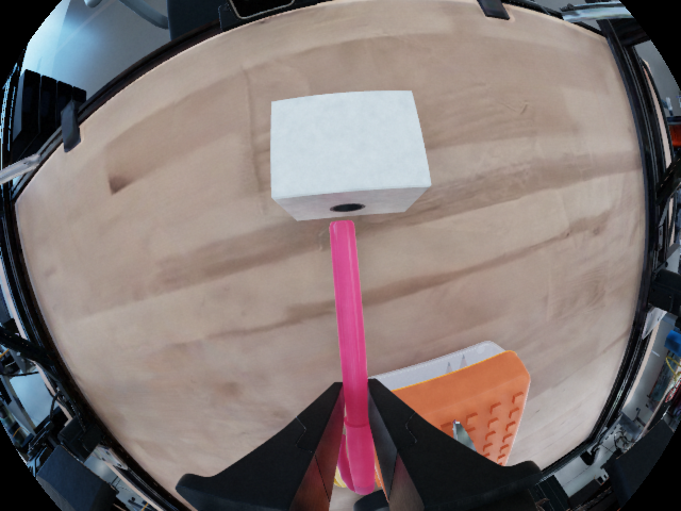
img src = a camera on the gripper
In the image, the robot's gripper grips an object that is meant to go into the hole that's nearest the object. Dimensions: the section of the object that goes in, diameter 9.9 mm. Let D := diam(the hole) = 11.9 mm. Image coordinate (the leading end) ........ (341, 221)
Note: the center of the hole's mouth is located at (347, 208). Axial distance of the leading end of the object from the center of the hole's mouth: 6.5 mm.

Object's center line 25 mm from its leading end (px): (347, 287)
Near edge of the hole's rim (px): (347, 204)
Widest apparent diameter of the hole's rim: 30 px
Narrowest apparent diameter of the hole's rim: 7 px
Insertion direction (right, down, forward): [-0.08, -1.00, 0.05]
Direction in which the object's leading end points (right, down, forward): [-0.09, -1.00, -0.02]
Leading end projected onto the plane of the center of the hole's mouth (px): (340, 205)
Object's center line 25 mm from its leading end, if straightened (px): (347, 288)
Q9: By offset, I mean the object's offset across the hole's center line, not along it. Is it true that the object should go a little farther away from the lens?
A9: Yes
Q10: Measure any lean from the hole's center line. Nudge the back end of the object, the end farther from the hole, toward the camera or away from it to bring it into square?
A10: Toward the camera
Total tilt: 4°
